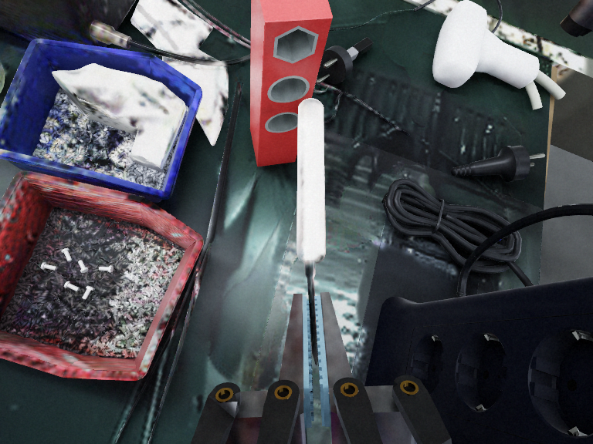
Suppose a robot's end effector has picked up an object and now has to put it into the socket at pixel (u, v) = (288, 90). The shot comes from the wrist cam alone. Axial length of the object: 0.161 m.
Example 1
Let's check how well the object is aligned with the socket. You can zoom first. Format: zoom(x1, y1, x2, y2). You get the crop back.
zoom(230, 40, 380, 190)
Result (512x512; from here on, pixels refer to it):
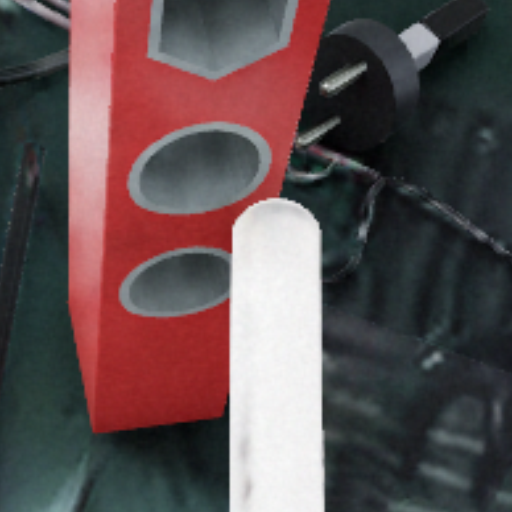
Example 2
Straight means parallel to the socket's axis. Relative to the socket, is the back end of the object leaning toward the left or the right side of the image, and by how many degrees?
Toward the left side, 11 degrees
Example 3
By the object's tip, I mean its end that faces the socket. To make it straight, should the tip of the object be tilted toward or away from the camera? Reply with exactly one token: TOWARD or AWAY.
TOWARD
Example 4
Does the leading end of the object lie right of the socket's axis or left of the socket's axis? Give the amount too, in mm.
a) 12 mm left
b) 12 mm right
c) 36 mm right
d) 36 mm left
b
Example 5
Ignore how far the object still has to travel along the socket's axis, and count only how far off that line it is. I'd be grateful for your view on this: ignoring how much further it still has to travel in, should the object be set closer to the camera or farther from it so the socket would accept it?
closer
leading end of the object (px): [275, 219]
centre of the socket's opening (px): [199, 172]
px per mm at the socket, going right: 5.5
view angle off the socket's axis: 55 degrees
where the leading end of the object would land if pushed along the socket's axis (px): [271, 204]
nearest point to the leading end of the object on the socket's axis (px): [202, 188]
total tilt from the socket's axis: 12 degrees
